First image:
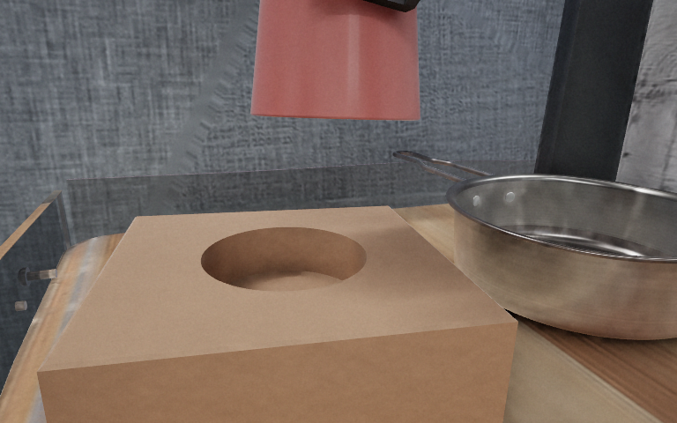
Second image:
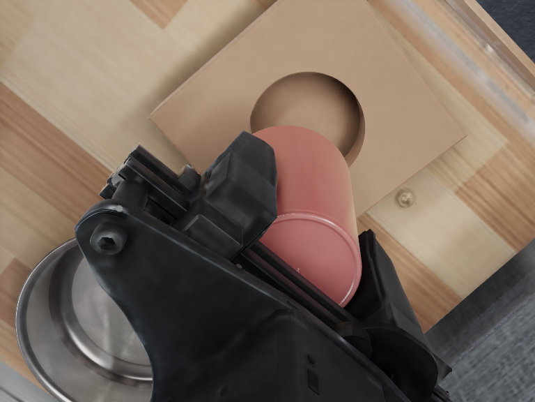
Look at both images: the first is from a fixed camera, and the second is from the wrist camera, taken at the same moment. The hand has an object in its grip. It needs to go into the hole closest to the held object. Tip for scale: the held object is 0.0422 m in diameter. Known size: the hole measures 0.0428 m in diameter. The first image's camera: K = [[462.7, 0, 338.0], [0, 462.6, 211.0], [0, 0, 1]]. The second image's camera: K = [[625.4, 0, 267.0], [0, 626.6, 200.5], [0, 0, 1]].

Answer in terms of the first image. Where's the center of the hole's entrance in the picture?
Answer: (285, 253)

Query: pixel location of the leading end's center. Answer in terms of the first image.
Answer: (335, 117)

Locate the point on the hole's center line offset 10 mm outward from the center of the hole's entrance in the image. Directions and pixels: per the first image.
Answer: (285, 217)

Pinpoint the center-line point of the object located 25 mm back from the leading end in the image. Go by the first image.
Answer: (338, 11)

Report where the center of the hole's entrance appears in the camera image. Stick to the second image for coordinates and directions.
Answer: (306, 130)

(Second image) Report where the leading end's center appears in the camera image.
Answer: (285, 188)

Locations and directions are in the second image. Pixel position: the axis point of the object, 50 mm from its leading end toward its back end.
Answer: (295, 266)

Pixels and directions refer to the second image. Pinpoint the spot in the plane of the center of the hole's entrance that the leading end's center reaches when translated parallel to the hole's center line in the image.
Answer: (283, 158)

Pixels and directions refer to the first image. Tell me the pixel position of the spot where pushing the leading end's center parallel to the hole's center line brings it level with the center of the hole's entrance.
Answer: (332, 247)

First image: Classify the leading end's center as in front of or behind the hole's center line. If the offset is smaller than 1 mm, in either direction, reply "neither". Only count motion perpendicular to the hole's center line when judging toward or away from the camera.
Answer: behind

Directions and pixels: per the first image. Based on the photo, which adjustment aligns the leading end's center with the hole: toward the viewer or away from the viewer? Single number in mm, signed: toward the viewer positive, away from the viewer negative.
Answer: 5

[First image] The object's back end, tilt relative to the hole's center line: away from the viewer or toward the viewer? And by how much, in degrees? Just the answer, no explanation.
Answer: away, 5°

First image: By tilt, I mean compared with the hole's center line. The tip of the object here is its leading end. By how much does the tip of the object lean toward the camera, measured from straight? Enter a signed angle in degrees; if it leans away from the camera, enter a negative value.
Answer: 5°
